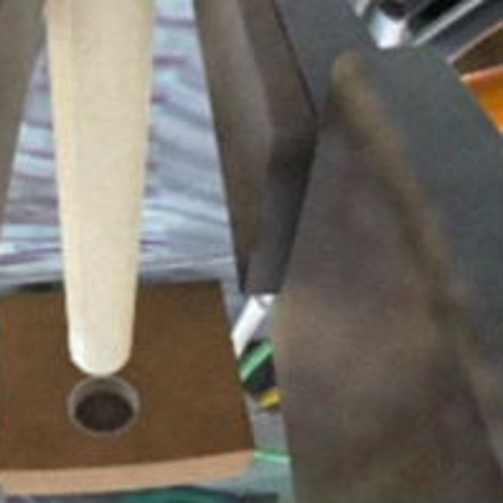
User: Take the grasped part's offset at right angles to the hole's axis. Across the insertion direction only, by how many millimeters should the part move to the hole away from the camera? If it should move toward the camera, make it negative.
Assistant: +5.8 mm
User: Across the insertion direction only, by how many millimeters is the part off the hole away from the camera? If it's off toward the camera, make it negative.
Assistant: -5.8 mm
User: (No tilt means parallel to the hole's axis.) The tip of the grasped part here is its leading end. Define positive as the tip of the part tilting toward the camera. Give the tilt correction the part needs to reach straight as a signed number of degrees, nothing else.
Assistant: 2
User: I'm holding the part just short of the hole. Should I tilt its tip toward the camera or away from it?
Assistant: Toward the camera.
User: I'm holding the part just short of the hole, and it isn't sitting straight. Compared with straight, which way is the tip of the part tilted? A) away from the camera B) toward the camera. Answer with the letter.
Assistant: A
